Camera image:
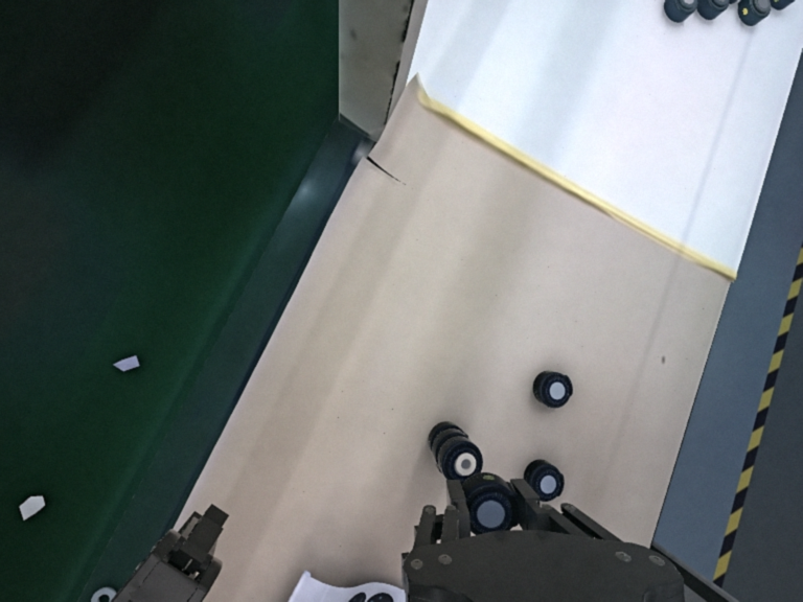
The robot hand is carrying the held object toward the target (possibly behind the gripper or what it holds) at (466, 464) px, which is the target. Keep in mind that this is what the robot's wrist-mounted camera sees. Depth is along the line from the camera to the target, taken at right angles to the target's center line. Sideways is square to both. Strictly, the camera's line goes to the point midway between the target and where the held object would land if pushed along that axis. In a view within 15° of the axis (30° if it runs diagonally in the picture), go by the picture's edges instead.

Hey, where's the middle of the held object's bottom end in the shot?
(486, 498)

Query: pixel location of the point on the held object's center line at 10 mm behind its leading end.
(491, 511)

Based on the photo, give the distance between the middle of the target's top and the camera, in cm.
23.7 cm

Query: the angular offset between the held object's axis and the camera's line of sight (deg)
35.6

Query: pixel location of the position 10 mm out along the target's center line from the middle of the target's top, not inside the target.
(472, 471)

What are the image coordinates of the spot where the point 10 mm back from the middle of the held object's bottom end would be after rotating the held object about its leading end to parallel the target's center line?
(495, 509)

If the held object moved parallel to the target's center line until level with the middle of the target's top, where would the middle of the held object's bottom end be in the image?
(461, 467)

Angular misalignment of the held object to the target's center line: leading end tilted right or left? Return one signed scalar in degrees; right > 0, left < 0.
11.6

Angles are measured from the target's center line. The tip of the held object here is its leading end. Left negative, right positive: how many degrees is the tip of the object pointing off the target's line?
11.6°

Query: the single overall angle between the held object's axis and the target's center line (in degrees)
11.9
